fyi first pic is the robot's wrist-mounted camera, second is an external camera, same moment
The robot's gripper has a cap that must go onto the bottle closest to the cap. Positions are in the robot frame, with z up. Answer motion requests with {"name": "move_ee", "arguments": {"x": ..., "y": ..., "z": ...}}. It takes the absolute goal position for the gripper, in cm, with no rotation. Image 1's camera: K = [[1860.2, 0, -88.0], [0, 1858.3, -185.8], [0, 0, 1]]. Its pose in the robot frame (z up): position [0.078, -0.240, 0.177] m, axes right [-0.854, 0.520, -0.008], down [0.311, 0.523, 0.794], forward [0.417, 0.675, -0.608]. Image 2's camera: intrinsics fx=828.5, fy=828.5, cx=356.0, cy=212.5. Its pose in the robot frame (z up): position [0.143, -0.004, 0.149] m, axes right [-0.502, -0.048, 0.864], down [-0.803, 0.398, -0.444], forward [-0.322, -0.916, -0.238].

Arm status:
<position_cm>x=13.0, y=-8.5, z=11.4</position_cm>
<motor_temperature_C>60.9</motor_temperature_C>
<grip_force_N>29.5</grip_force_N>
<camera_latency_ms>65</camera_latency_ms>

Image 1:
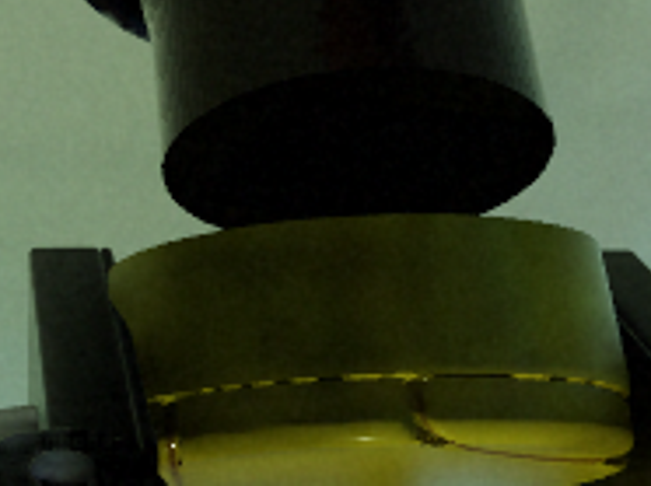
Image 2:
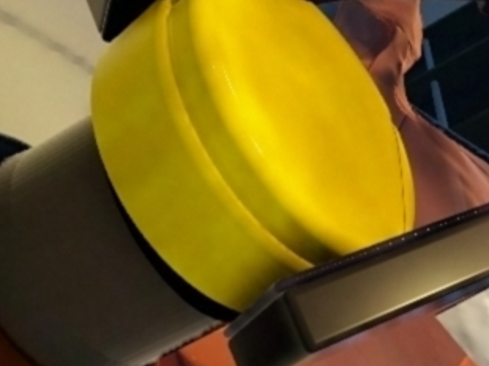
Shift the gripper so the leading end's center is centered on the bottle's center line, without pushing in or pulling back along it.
{"name": "move_ee", "arguments": {"x": 12.8, "y": -8.7, "z": 11.4}}
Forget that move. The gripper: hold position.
{"name": "move_ee", "arguments": {"x": 13.0, "y": -8.5, "z": 11.4}}
